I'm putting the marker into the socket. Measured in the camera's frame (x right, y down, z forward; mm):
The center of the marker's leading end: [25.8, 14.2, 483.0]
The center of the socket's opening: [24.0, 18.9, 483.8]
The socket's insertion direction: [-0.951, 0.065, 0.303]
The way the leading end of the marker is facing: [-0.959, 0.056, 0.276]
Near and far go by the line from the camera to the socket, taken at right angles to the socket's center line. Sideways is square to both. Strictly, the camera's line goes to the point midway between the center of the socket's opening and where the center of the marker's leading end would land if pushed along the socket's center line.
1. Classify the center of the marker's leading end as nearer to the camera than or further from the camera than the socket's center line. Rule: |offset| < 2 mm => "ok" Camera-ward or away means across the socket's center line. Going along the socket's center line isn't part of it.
ok
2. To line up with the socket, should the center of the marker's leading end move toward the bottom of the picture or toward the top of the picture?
down
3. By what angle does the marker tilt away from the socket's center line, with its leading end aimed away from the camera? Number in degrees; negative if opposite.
-2
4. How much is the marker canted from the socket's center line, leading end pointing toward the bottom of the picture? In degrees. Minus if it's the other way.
-1
